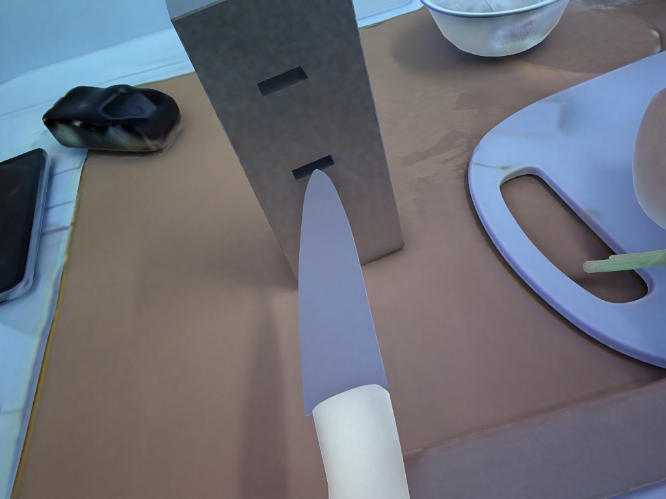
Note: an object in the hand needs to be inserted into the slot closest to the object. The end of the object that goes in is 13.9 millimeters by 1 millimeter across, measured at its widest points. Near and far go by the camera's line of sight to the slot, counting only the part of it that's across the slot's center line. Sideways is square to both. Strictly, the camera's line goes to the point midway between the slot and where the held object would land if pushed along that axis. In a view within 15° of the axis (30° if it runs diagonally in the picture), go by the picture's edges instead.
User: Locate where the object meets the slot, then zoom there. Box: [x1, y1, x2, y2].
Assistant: [200, 100, 400, 300]
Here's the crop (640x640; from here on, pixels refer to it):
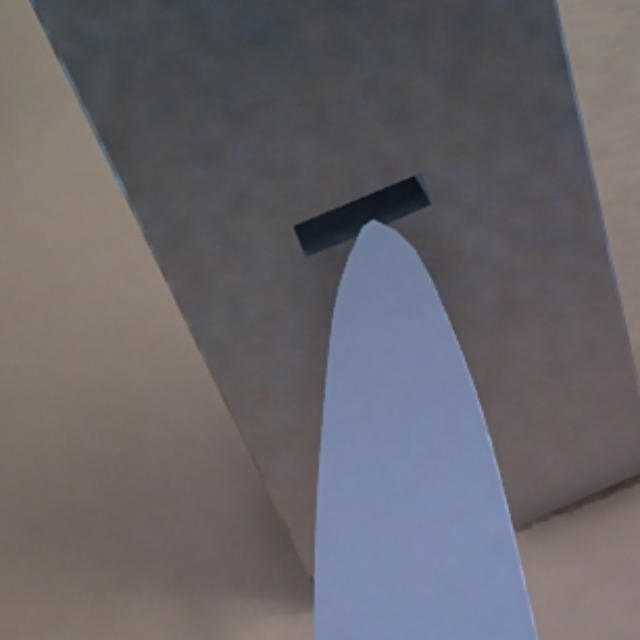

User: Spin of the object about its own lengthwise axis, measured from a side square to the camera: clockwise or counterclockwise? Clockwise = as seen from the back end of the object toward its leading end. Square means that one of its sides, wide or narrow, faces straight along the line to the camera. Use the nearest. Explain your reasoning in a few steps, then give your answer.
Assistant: Across its leading end, its midline runs from (360, 228) to (382, 219)
Square to the camera, that would run from (359, 225) to (383, 222)
So it's rolled about 19° counterclockwise
Final answer: Counterclockwise

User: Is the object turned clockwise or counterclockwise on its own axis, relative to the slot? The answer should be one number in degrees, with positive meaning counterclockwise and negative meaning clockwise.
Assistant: +9

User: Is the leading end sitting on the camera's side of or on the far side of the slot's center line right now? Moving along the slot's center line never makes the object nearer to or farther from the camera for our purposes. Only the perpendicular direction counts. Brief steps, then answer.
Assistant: Leading end at (371, 223), slot at (363, 215)
Gap along the axis ≈ 15.6 mm
Pushed straight in, it lands at (336, 159)
Its miss has a component of 62.3 px towards the camera
Scale that way ≈ 6.23 px/mm
Offset = 62.3 / 6.23 = 10.0 mm
Final answer: Camera's side

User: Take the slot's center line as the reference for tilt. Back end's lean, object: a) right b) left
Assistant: b

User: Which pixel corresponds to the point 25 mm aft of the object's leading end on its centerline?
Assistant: (388, 350)

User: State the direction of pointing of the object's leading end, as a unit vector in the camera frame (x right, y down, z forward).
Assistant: [-0.10, -0.68, 0.72]

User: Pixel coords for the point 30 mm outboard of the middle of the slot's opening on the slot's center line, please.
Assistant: (433, 347)

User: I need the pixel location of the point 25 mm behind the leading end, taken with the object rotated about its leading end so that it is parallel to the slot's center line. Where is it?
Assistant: (435, 343)
